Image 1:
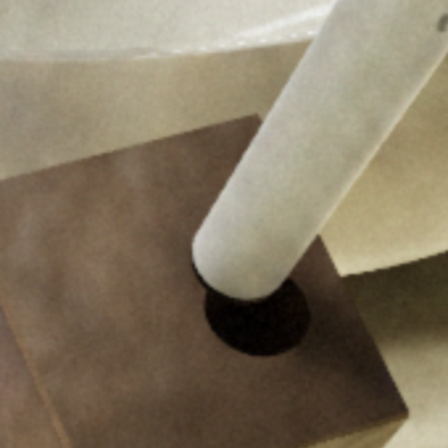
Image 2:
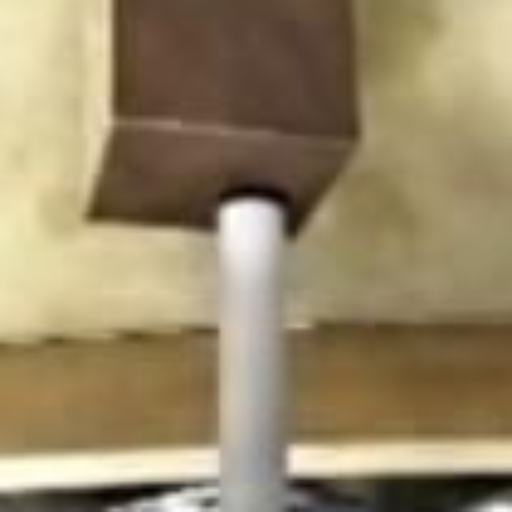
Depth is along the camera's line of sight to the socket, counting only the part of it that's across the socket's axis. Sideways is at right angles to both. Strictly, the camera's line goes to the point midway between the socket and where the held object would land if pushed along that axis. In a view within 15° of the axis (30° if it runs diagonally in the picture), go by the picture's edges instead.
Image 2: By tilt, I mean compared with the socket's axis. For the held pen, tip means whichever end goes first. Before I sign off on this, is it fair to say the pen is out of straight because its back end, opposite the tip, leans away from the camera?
Yes
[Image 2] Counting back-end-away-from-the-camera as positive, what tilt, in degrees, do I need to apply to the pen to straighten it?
-2 degrees
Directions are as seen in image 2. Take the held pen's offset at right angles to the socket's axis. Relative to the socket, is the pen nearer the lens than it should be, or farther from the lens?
Nearer
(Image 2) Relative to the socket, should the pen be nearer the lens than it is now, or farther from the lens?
Farther
